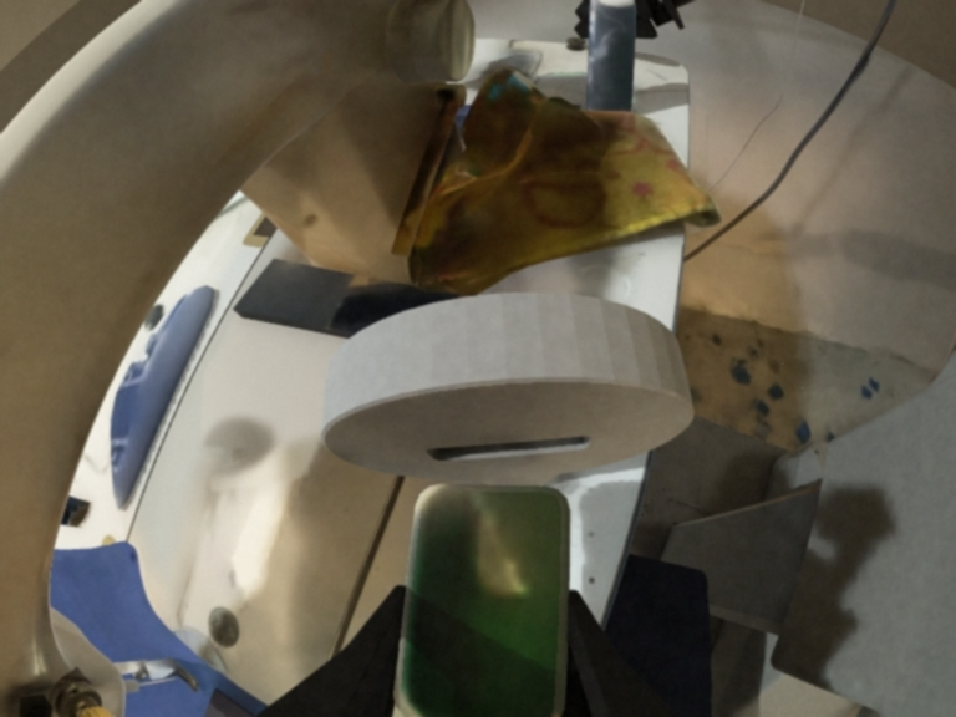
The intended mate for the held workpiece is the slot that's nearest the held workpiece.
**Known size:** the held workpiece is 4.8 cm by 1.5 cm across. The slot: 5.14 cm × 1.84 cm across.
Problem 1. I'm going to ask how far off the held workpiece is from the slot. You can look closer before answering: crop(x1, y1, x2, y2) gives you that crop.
crop(310, 337, 690, 717)
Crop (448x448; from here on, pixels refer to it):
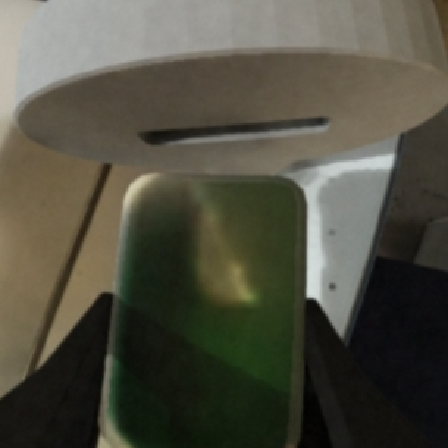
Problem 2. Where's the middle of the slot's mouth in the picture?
(235, 133)
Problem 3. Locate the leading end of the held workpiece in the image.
(217, 179)
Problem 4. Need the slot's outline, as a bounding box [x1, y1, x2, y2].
[133, 115, 334, 146]
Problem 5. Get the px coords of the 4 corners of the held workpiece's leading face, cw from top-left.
(138, 169), (294, 172), (292, 187), (149, 184)
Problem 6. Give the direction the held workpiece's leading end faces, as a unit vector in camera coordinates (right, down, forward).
[0.07, -0.83, 0.56]
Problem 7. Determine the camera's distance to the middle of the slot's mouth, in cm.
14.2 cm
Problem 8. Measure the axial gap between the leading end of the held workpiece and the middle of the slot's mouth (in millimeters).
12 mm
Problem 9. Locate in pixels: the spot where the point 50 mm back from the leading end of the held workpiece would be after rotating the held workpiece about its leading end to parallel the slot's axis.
(226, 361)
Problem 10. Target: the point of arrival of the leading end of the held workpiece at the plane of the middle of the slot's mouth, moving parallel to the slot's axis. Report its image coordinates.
(215, 137)
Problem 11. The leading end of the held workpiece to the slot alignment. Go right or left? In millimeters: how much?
Right, 5 mm
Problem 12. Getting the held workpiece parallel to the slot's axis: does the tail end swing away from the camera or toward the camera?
Away
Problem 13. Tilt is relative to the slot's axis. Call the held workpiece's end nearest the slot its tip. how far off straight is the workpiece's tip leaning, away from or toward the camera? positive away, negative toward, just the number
+9°
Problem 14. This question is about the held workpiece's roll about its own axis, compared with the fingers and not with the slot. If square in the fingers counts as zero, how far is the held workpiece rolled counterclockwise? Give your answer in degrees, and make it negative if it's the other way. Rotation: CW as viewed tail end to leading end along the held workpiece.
7
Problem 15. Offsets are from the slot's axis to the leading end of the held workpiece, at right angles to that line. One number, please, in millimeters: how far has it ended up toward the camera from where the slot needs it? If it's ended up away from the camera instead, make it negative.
-4 mm
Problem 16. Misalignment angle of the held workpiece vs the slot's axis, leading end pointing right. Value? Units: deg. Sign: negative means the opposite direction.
6
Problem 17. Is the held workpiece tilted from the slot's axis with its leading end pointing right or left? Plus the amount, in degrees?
Right, 6°
